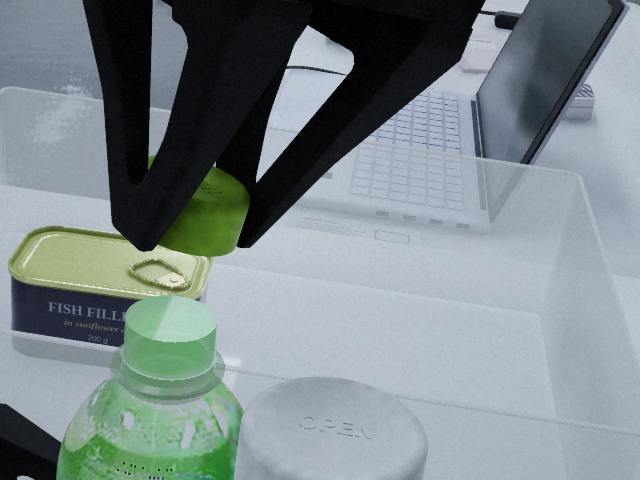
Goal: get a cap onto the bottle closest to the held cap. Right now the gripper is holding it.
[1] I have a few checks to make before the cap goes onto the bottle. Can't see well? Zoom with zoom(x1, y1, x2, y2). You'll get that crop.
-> zoom(50, 150, 350, 450)
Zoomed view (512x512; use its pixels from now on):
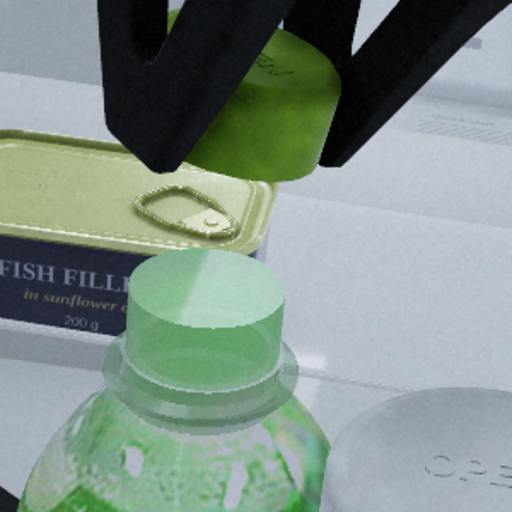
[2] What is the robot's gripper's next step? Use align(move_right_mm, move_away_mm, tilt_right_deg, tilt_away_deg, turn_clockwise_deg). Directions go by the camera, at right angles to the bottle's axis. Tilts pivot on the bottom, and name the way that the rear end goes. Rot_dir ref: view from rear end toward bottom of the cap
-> align(-0.3, 15.6, -13, -2, 0)
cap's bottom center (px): (221, 131)
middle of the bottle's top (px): (207, 286)
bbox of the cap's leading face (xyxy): [122, 84, 318, 182]
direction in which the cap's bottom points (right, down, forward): [-0.33, 0.87, 0.36]
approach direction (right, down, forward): [-0.12, 0.89, 0.43]
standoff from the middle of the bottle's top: 36 mm
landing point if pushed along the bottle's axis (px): (205, 336)
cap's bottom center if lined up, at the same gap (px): (223, 88)
